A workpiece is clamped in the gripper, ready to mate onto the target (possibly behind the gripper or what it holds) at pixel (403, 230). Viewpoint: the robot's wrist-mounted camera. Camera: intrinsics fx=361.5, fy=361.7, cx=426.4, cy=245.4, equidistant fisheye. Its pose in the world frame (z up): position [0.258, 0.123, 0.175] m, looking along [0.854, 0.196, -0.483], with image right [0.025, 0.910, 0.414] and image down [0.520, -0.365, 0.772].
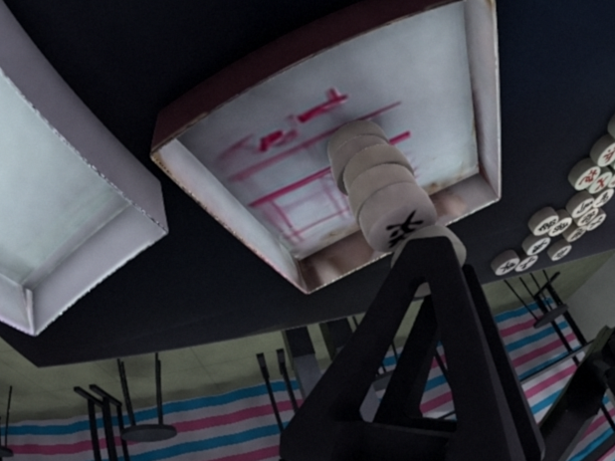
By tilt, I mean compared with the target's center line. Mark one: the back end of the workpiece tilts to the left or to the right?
right
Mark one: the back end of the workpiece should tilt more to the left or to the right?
left
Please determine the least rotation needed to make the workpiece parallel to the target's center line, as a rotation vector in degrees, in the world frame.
[9, 7, 0]
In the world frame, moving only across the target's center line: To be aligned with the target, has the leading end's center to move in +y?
No
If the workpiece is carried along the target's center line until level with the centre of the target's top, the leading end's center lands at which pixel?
[415, 242]
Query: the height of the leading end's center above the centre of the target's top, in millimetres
5
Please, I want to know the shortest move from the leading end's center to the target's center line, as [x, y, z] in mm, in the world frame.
[-10.4, -4.0, 0.0]
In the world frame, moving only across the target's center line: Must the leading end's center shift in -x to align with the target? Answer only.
Yes
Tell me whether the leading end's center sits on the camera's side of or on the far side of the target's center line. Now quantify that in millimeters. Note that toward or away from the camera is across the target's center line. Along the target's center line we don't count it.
11 mm to the far side
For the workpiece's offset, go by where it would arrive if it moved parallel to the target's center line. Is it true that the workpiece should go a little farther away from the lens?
No
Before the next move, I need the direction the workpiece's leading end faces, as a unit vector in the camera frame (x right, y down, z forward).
[-0.54, -0.64, 0.54]
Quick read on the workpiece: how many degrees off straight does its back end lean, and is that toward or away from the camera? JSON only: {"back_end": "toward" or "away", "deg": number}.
{"back_end": "toward", "deg": 5}
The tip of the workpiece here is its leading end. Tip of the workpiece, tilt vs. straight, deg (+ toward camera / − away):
-5°
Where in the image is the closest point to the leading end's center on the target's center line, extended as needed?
[409, 241]
